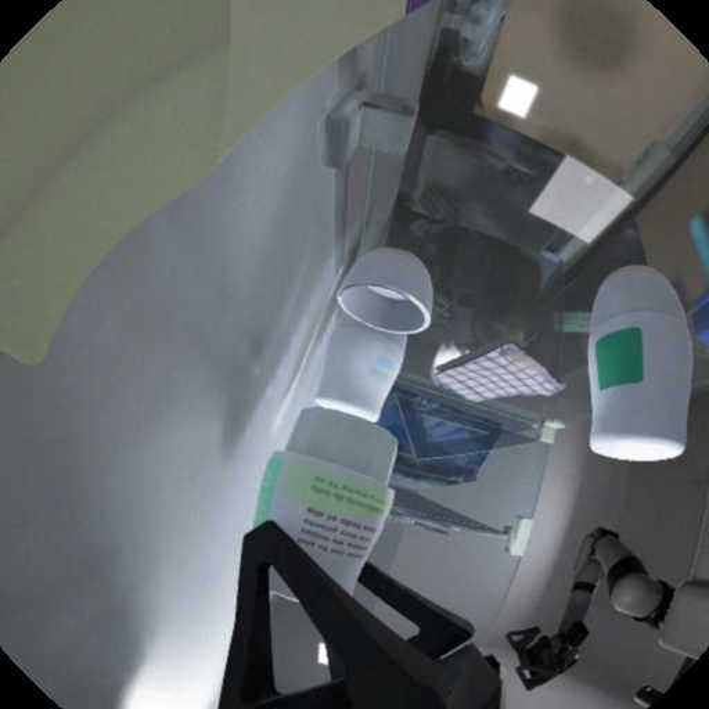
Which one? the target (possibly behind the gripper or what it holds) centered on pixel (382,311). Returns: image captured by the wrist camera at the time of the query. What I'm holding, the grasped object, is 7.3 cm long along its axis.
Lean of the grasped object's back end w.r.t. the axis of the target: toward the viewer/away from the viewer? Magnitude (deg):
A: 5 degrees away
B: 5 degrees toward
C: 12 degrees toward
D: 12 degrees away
C

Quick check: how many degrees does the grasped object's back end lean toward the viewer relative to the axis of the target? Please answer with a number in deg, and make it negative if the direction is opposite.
12

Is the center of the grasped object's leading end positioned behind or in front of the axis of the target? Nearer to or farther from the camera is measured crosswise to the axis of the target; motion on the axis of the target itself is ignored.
in front

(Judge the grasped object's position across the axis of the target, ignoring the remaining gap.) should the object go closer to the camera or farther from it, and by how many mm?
farther from the camera, 15.8 mm

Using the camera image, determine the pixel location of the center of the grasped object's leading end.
(348, 430)

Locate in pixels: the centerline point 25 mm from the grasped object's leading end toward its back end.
(330, 483)

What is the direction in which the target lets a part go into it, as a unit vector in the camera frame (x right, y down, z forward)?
[0.31, -0.90, 0.30]

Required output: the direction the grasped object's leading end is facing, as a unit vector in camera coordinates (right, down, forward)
[0.30, -0.82, 0.50]

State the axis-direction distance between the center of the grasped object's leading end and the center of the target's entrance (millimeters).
68.5

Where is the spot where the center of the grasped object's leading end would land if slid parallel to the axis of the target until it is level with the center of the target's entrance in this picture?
(391, 299)
